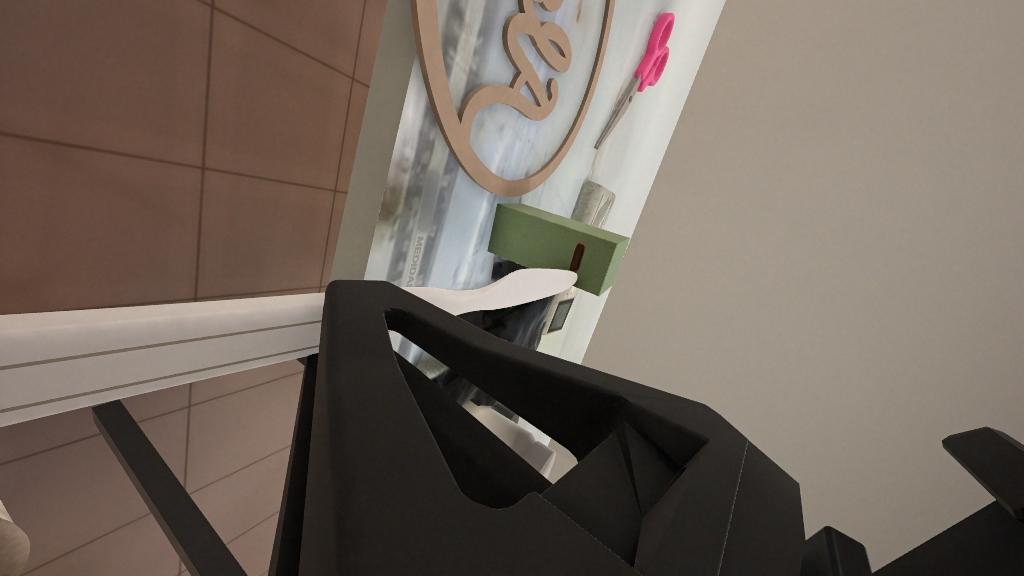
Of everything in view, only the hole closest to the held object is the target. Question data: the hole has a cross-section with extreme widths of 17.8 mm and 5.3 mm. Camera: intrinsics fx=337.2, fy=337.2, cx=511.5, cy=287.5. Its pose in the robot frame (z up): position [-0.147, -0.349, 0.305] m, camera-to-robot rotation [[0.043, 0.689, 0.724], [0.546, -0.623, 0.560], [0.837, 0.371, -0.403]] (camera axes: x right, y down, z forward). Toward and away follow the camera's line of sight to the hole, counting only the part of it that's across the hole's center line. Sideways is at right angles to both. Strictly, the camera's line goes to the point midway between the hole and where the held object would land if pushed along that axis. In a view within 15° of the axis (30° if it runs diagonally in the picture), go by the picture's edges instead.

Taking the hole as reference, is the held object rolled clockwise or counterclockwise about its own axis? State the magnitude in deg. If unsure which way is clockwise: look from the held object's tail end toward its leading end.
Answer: 13° clockwise
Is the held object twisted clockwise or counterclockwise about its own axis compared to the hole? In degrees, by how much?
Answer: 13° clockwise
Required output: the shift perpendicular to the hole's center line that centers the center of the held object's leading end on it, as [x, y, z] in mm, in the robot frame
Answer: [-9.8, 5.4, -3.7]
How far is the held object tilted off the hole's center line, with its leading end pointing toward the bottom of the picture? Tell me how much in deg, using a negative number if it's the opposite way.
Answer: 9
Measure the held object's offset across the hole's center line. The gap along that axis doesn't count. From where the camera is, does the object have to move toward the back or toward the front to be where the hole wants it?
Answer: front
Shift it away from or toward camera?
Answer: Toward
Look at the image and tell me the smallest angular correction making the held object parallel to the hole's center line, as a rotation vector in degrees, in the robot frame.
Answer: [-5, 3, 7]
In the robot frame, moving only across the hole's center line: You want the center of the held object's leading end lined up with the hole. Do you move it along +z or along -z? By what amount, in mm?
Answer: 3.7 mm -z
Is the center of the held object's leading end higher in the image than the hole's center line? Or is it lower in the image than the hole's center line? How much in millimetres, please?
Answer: 10.4 mm lower
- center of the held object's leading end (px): (575, 280)
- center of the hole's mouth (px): (576, 259)
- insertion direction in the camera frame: [0.50, -0.21, 0.84]
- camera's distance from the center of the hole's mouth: 19.2 cm
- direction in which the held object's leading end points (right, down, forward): [0.55, -0.07, 0.83]
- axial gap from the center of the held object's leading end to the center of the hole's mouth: 2.9 mm
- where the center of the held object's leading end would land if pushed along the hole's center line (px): (576, 279)
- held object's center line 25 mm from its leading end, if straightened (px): (557, 290)
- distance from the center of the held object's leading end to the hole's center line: 11.8 mm
